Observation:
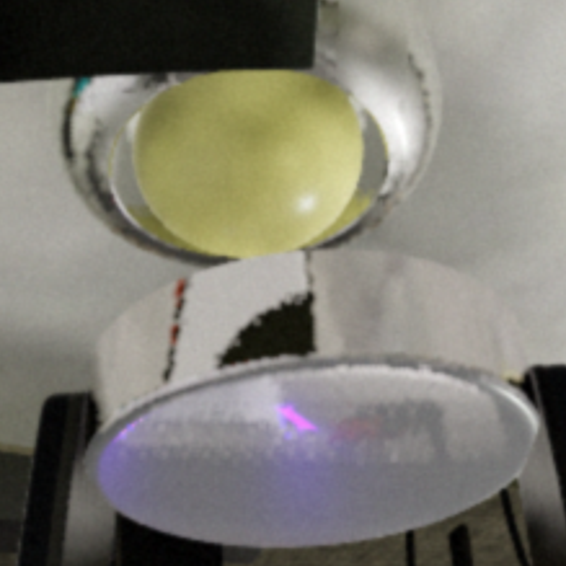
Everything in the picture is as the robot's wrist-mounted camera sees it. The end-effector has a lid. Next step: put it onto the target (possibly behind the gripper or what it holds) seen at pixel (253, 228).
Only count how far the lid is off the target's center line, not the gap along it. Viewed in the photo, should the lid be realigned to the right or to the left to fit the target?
Left
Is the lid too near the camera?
Yes
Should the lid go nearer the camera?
No
